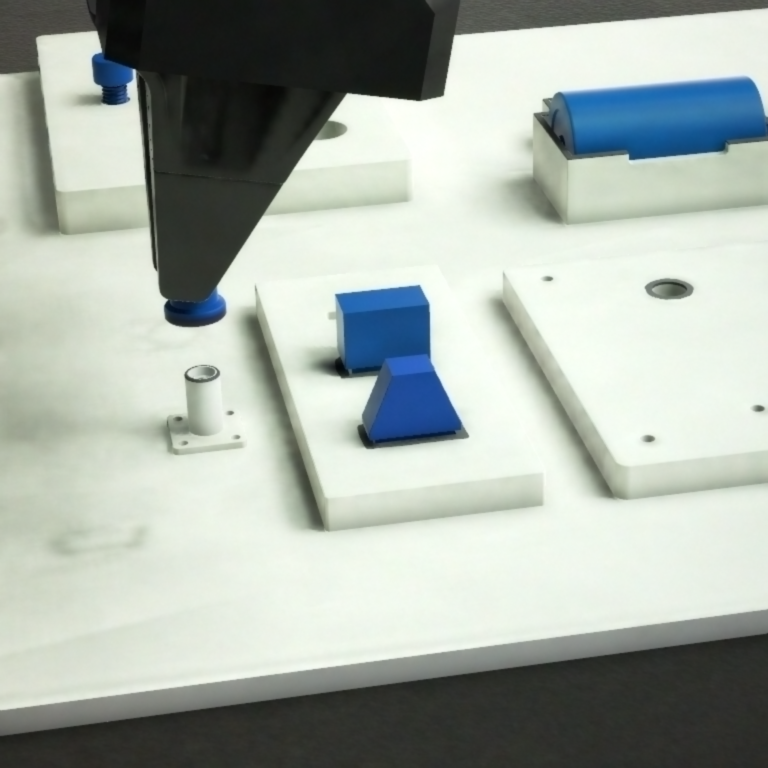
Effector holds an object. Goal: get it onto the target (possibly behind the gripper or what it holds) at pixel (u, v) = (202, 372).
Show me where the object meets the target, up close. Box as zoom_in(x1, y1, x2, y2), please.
zoom_in(120, 280, 270, 430)
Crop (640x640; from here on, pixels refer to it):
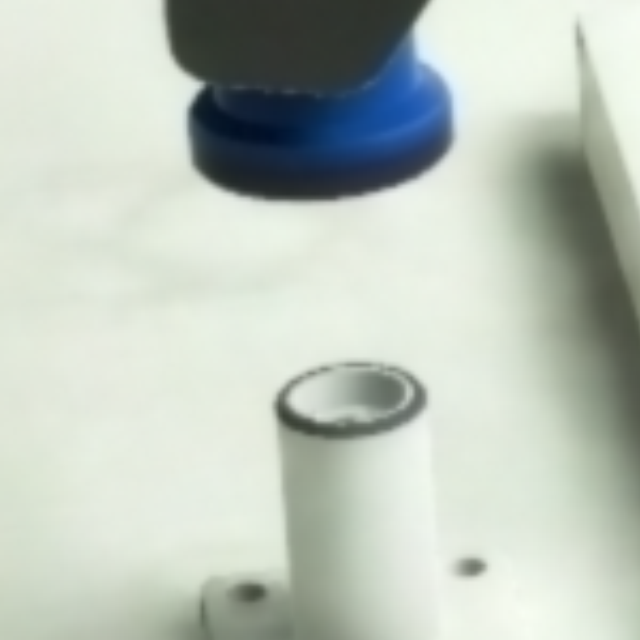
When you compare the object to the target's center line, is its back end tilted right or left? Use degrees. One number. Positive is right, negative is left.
-1
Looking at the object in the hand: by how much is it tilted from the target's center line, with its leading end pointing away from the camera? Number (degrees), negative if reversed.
-3
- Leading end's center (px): [323, 153]
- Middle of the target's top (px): [350, 394]
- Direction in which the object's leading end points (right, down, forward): [0.05, 0.91, 0.41]
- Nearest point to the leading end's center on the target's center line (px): [331, 148]
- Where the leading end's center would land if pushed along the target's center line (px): [342, 400]
